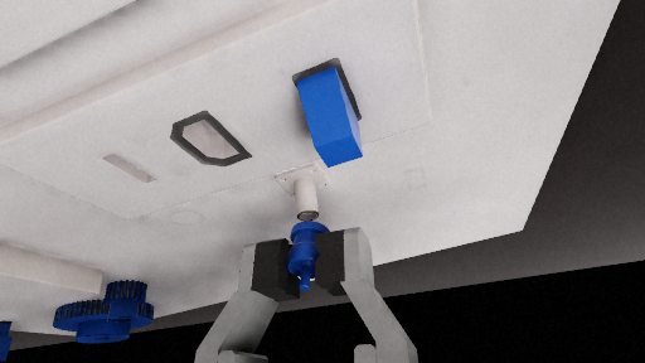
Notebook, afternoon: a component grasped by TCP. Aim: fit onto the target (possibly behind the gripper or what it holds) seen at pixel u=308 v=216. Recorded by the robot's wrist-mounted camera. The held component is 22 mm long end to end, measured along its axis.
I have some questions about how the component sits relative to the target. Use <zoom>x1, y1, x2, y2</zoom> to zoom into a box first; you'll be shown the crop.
<zoom>190, 180, 340, 330</zoom>
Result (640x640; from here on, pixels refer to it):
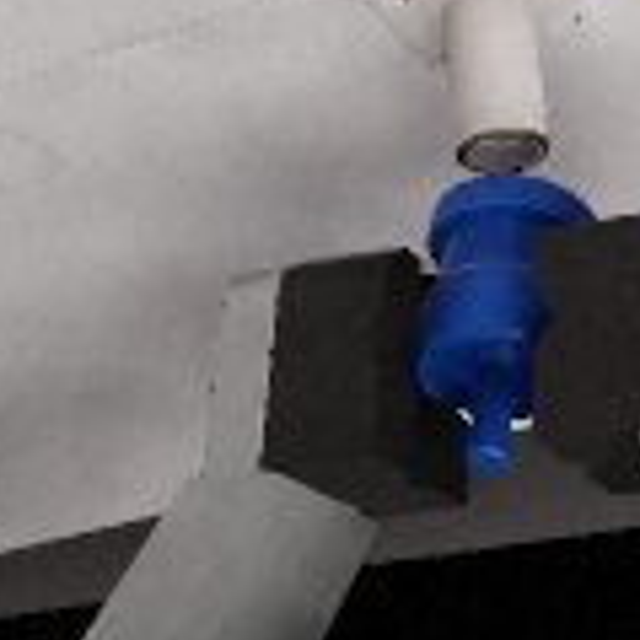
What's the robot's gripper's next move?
Swing the component's back end 12° right and 14° away from the camera, pivoting on its leading end. Then guide it straight on.
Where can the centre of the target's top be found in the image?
(504, 155)
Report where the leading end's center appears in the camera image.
(516, 223)
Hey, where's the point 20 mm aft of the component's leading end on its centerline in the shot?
(488, 436)
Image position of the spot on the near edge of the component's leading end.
(514, 170)
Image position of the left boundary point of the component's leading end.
(432, 220)
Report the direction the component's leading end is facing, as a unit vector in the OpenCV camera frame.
[0.08, -0.71, 0.70]
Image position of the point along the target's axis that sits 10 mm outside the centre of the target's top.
(517, 262)
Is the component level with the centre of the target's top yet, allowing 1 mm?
no
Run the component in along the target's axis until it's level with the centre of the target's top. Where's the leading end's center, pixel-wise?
(507, 154)
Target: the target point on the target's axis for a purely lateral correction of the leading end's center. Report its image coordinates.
(512, 224)
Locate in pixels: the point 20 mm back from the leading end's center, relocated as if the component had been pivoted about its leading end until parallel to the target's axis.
(546, 458)
